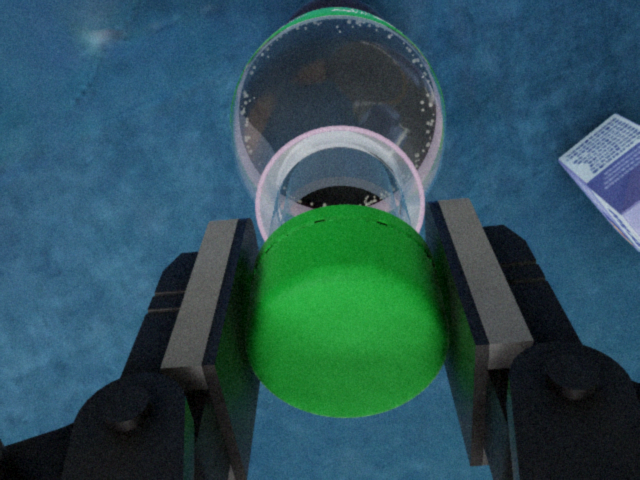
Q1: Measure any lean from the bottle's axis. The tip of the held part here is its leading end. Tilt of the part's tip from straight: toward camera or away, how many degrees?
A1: Toward, 9°
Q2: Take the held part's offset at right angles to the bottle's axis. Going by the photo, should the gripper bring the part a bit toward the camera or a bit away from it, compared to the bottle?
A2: A bit toward the camera, 4.9 mm.
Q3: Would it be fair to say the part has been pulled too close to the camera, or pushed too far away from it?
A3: pushed
